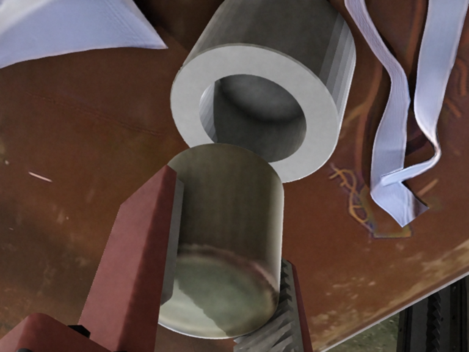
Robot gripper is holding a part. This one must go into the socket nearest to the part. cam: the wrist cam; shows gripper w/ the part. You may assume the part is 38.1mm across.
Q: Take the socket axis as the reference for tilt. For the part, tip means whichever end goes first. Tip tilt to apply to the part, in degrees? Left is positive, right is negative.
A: -8.5°
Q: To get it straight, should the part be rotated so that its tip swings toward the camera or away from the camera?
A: Toward the camera
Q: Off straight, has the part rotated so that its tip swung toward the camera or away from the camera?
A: Away from the camera
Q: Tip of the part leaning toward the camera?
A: No
